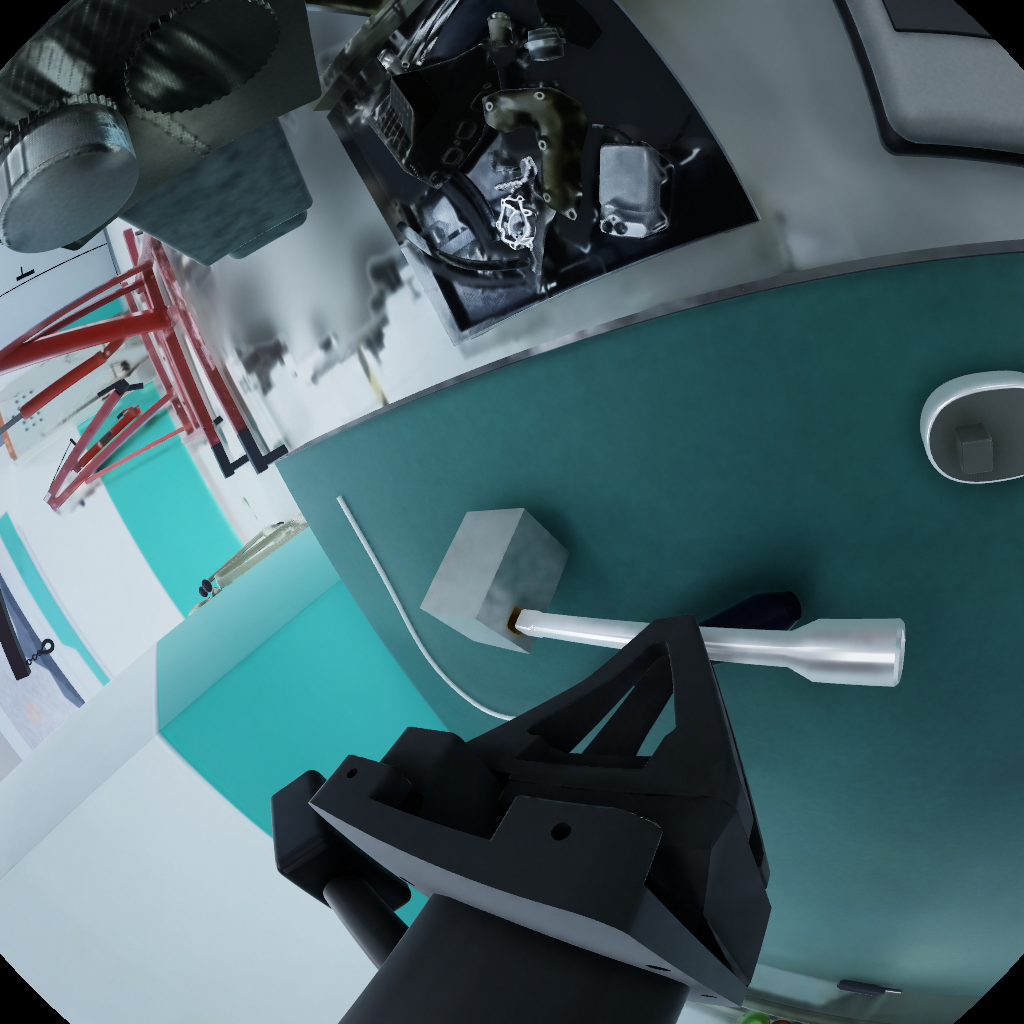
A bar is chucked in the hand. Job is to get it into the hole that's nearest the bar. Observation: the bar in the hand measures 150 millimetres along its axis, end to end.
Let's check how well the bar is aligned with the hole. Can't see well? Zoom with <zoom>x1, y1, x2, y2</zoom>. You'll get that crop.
<zoom>490, 580, 590, 680</zoom>
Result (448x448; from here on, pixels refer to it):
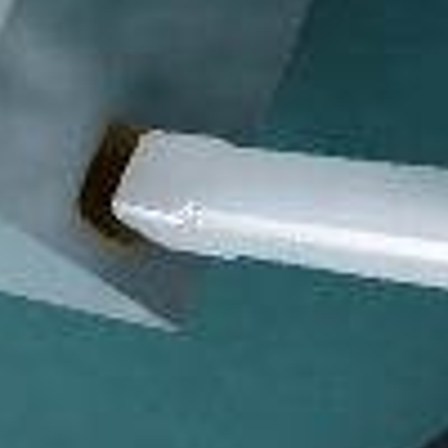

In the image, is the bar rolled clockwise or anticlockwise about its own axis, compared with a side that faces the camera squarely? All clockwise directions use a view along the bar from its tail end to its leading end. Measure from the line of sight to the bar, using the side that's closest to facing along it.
clockwise

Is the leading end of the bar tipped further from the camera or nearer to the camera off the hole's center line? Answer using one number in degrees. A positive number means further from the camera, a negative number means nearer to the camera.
+8.7

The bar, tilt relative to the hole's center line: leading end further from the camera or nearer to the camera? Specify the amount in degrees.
8.7° further

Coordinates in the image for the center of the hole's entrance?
(124, 184)

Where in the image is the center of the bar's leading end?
(153, 188)

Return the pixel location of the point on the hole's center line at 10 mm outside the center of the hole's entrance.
(198, 197)

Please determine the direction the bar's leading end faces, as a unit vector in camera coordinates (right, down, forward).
[-0.59, 0.10, 0.80]

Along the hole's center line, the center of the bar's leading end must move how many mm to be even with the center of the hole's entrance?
3.2 mm

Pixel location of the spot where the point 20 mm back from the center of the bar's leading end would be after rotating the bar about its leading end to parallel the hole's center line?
(310, 213)

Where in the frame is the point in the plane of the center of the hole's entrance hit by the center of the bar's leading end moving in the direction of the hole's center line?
(129, 184)

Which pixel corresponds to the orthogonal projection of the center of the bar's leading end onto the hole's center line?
(147, 188)
